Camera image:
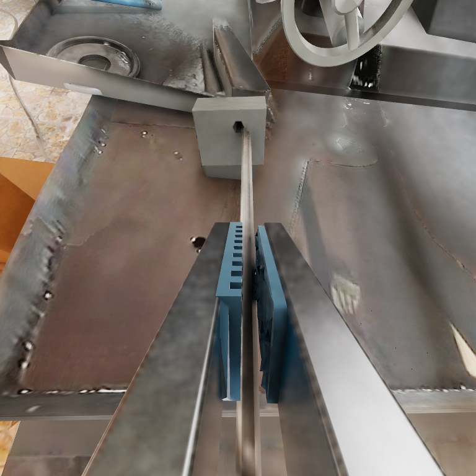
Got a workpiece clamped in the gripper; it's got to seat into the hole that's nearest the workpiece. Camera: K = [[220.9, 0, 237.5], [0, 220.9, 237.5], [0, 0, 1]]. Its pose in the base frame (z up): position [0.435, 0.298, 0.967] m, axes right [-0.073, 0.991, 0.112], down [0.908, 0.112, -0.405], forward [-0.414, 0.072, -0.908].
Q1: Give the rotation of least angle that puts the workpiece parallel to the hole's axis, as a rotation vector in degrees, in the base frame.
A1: [0, -1, -1]

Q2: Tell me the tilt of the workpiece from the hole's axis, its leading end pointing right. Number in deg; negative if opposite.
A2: -1

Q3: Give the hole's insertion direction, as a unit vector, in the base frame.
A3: [-0.96, 0.00, -0.28]

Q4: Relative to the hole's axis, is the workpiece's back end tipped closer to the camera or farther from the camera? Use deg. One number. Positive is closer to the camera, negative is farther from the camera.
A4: -1

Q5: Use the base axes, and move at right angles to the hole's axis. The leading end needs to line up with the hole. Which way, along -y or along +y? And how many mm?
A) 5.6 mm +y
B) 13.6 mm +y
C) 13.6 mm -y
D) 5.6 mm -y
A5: D

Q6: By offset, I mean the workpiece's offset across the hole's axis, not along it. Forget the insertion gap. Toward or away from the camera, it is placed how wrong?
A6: Too far away from the camera

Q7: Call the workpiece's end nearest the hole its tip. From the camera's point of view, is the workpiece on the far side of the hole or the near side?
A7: The far side
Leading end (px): [246, 135]
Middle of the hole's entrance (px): [238, 127]
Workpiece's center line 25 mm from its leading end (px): [246, 156]
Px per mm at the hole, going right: 1.6
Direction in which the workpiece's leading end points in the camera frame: [0.02, -0.78, 0.63]
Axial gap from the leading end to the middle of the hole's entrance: 4.9 mm
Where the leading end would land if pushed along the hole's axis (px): [246, 131]
